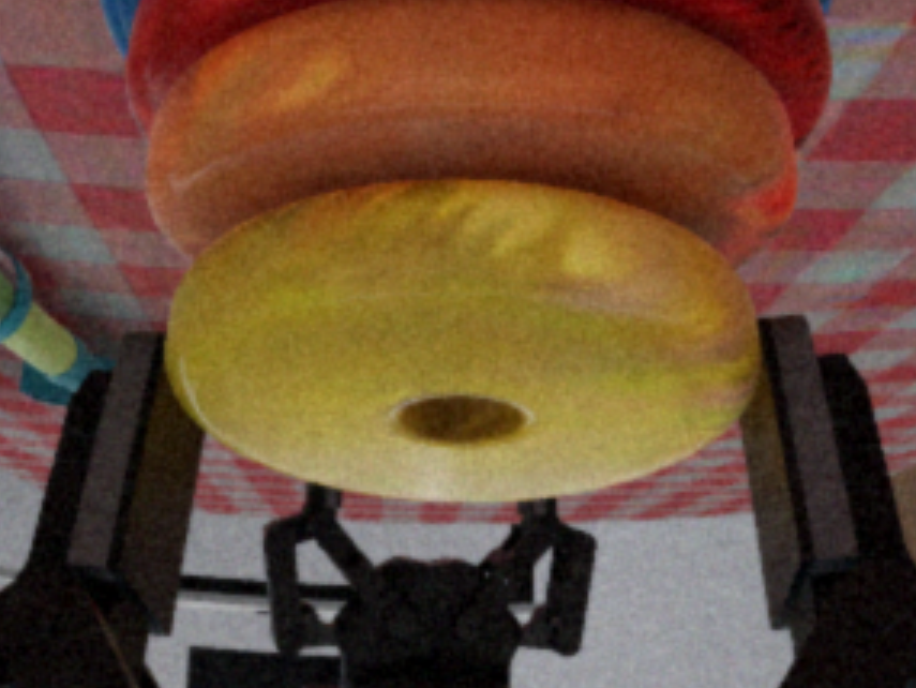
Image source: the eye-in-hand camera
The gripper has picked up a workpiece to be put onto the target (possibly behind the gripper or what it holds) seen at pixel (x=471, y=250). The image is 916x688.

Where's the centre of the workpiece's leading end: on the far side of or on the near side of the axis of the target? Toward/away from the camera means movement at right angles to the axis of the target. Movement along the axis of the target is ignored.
Far side

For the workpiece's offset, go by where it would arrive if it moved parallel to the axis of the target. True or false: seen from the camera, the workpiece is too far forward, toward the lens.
False

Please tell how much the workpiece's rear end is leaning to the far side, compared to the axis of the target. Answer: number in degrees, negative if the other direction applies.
-10

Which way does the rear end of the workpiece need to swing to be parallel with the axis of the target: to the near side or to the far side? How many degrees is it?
Far side, 10°

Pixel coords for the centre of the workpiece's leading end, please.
(463, 325)

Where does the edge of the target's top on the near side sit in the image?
(473, 103)

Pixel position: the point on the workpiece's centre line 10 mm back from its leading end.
(462, 392)

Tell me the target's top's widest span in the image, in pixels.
632 px

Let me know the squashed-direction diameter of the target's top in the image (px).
230 px

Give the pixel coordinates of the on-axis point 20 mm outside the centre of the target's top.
(472, 395)

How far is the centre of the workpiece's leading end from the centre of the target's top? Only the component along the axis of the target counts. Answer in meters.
0.009 m

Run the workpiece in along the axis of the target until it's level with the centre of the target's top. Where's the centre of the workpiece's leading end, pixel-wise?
(463, 265)

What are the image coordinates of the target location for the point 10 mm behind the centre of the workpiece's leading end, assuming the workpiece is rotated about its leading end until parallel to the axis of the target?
(463, 396)

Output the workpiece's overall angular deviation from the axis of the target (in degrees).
10°

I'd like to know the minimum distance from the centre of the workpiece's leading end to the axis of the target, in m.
0.006 m
